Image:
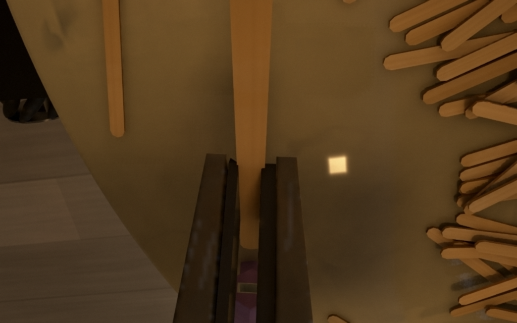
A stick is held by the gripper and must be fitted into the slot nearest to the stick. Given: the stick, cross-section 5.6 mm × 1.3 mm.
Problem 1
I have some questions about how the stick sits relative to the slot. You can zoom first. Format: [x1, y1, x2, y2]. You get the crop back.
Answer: [170, 153, 340, 323]
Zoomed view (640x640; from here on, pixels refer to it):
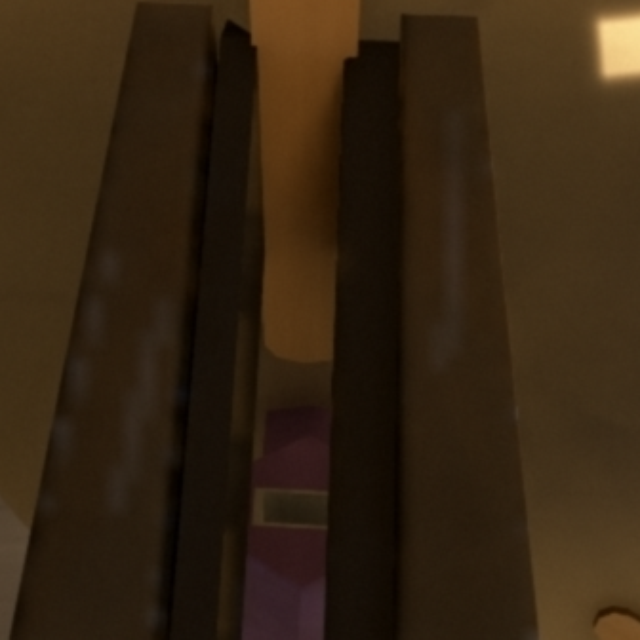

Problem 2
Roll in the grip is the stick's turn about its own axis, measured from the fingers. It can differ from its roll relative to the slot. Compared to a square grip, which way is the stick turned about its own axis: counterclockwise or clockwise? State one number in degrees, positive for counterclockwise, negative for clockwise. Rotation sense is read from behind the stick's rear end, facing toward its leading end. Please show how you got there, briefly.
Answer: Across its leading end, its midline runs from (273, 353) to (335, 356)
Square in the fingers, that would run from (273, 353) to (335, 355)
So it's rolled about 1° clockwise
Answer: -1

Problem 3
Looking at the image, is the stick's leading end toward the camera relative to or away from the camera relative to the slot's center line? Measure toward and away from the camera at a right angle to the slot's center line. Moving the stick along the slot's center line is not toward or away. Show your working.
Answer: Leading end at (304, 354), slot at (305, 509)
Gap along the axis ≈ 20.0 mm
Pushed straight in, it lands at (299, 474)
Its miss has a component of 34.5 px away from the camera
Scale that way ≈ 11.62 px/mm
Offset = 34.5 / 11.62 = 3.0 mm
Answer: away

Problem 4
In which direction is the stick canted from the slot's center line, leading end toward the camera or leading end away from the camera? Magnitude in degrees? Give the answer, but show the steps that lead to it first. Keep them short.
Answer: If it were straight, the stick would be seen about 29° from end-on
It's seen about 24° from end-on
Its rear end leans 29 - 24 = 5° toward the camera, so its leading end points away from the camera
Answer: away, 5°

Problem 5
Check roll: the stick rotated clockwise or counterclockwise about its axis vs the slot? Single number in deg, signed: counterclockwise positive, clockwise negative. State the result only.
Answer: 0

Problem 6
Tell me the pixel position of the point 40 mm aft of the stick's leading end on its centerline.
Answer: (305, 48)

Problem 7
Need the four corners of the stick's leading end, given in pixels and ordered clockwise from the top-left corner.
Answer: (274, 344), (336, 348), (335, 364), (272, 361)

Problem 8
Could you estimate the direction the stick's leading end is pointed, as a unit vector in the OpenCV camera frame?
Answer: [-0.01, 0.56, 0.83]

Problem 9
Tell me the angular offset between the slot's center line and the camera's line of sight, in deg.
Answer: 24°

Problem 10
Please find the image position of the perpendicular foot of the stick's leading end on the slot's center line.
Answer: (311, 392)
